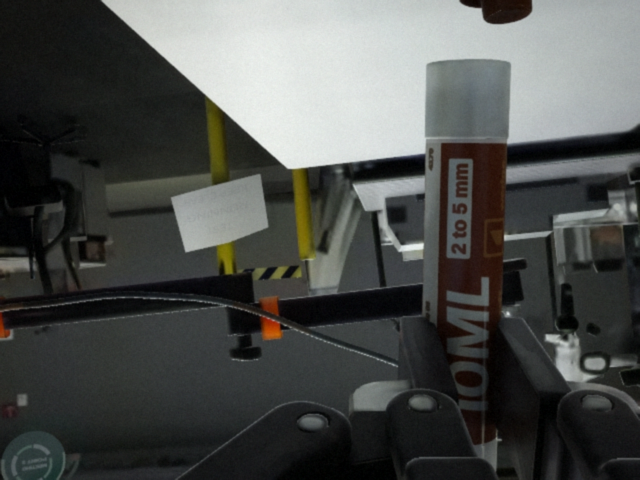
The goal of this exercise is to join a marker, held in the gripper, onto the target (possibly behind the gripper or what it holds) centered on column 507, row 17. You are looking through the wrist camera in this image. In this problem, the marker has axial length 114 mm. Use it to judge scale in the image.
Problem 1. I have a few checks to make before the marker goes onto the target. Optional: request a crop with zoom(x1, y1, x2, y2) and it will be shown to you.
zoom(320, 0, 640, 320)
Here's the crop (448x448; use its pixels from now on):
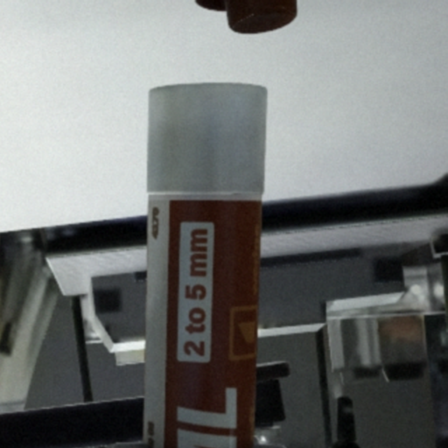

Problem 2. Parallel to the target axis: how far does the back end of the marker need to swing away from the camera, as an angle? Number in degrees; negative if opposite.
-8

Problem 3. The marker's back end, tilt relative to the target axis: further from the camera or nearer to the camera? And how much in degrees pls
8° further

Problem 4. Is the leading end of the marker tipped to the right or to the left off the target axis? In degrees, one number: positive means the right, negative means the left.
8

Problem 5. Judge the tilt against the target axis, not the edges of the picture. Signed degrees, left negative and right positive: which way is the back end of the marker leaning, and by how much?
-8°

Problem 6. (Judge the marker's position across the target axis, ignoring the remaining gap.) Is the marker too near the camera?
No
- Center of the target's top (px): [263, 23]
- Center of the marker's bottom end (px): [207, 89]
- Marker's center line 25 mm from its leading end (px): [202, 253]
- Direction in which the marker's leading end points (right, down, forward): [0.00, -0.99, -0.12]
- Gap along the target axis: 7.4 mm
